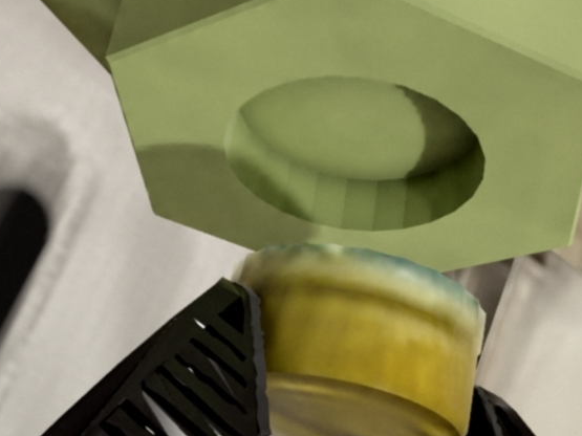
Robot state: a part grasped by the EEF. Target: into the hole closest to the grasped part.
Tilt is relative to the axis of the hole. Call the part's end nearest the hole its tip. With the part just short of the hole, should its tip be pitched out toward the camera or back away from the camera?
Back away from the camera

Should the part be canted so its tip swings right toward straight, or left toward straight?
Left

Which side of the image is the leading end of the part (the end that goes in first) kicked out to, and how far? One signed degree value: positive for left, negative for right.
-3°

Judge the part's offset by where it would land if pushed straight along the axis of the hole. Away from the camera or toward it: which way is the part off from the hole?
toward

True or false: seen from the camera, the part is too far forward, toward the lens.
True

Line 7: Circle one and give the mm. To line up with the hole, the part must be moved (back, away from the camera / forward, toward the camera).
Back, away from the camera, 3.9 mm

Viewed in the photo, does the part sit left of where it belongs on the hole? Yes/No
No

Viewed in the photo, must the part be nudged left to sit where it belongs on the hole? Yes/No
Yes

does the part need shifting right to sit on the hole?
no
